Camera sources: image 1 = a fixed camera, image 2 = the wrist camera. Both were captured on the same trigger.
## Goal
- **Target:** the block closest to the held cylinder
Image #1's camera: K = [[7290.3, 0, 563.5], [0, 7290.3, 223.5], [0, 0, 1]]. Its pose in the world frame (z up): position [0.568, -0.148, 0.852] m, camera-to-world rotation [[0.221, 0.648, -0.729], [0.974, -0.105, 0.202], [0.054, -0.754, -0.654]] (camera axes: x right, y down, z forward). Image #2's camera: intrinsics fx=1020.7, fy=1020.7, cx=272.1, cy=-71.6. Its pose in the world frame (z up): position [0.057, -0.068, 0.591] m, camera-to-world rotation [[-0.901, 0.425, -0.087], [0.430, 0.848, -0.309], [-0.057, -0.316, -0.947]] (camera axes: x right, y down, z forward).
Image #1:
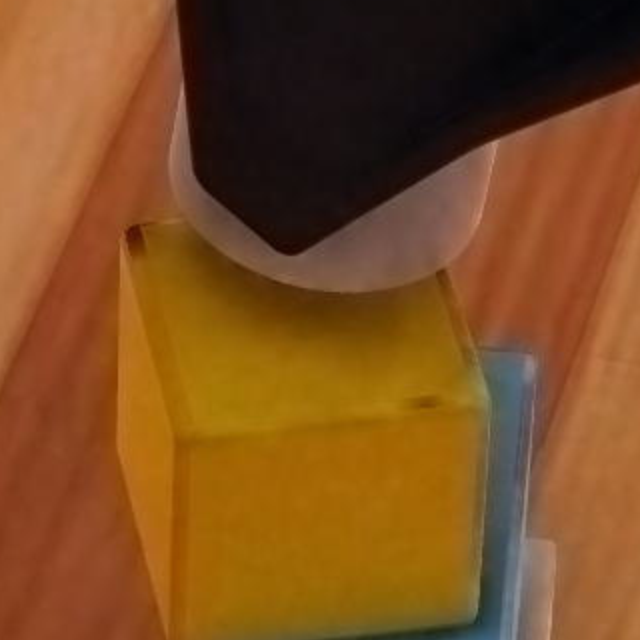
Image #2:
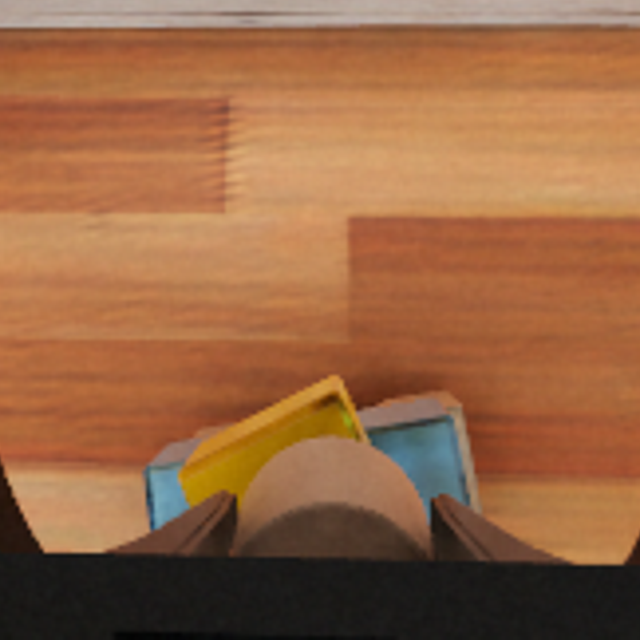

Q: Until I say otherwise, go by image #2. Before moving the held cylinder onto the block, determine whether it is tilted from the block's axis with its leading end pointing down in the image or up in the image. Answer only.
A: Up
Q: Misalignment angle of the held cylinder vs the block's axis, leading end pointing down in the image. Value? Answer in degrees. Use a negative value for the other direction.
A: -7
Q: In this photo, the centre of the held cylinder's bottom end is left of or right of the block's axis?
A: Right
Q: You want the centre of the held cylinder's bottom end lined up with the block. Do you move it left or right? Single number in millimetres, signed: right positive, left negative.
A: -5.9
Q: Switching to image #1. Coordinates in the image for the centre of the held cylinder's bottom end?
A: (325, 188)
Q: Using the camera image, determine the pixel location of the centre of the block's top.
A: (304, 307)
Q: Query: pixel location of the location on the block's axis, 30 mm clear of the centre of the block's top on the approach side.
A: (314, 56)
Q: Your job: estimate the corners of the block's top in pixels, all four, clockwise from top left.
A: (118, 219), (426, 186), (494, 398), (177, 434)
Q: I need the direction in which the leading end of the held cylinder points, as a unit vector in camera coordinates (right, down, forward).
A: [-0.17, 0.73, 0.67]
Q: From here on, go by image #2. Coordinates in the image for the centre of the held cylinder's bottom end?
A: (332, 539)
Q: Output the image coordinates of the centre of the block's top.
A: (295, 522)
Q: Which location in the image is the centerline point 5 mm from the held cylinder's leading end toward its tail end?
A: (332, 552)
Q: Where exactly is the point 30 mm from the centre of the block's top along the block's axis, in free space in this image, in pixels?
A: (287, 575)
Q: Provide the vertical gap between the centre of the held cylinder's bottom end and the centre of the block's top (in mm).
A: 9.7 mm
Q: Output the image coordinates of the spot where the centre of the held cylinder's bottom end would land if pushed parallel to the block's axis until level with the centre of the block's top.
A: (332, 523)
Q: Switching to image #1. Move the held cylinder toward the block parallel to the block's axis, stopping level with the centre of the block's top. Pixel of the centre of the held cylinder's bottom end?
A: (321, 267)
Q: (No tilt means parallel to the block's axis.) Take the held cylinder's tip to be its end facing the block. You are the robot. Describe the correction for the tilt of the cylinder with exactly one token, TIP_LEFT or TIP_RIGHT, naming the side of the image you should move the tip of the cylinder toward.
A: TIP_RIGHT
